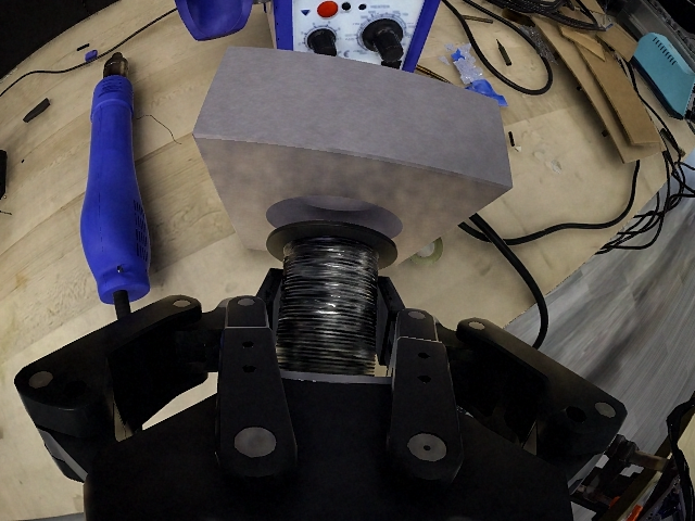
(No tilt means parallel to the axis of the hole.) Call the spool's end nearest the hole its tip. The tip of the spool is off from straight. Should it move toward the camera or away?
toward

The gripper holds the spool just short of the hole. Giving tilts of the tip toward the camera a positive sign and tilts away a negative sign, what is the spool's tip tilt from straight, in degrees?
-6°

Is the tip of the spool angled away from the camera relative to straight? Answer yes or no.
yes
